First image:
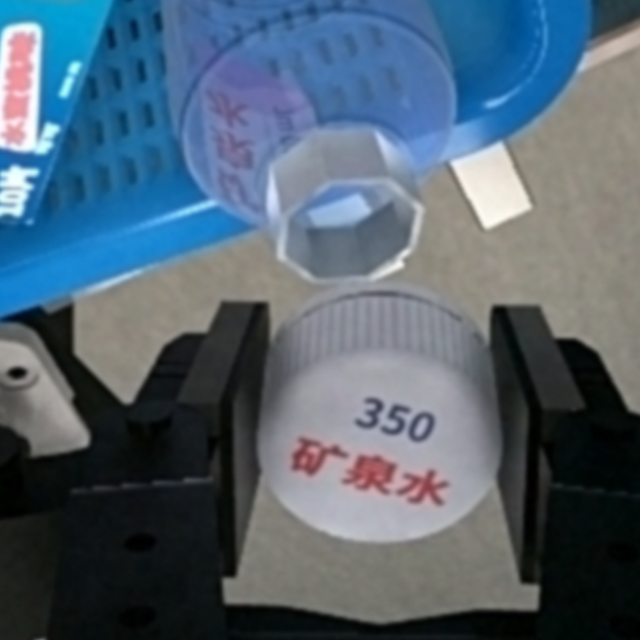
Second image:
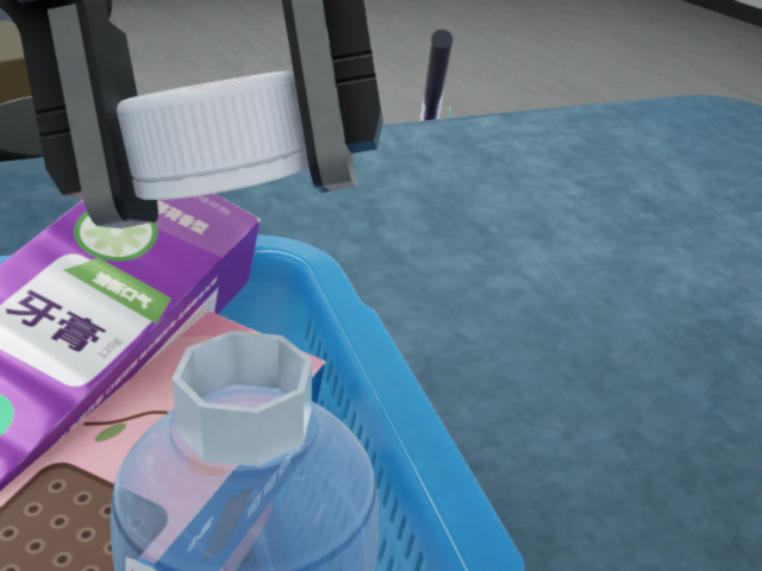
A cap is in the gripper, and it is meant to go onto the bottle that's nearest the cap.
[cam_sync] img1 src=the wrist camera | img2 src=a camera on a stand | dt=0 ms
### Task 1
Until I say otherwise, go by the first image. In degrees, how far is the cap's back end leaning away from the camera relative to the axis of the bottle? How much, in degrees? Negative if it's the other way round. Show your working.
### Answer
If it were straight, the cap would be seen about 55° from end-on
It's seen about 38° from end-on
Its back end leans 55 - 38 = 17° nearer to the camera, so its leading end points further from the camera
Answer: -17
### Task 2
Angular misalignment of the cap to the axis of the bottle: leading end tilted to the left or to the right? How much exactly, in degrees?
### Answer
right, 9 deg
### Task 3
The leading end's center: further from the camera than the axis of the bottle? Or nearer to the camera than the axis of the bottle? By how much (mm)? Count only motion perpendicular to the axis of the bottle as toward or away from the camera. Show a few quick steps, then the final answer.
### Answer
The first image: leading end at (379, 374), bottle at (350, 232)
The second image: leading end at (226, 178), bottle at (244, 368)
Let g be the gap along the axis, d the offset away from the first image's camera, and s the offset to the right in the first image
s ≈ -1.7 mm
In the first image it looks 20.8 mm out along the axis: 0.73 g + 0.68 d = 20.8
In the second image it looks 34.9 mm out along the axis: 0.81 g - 0.59 d + 0.05 s = 34.9
Solving: g = 36.7 mm, d = -8.9 mm
Answer: nearer, 8.9 mm
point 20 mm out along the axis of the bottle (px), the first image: (375, 319)
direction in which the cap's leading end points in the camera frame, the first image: [0.01, -0.45, 0.89]
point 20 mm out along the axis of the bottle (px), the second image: (242, 281)
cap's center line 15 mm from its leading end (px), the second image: (209, 96)
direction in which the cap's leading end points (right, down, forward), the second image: [0.16, 0.95, 0.27]
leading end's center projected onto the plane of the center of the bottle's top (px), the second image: (231, 343)
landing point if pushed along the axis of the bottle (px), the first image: (332, 200)
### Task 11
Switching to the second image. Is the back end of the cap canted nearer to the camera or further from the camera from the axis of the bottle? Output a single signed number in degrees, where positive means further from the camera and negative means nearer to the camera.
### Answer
17
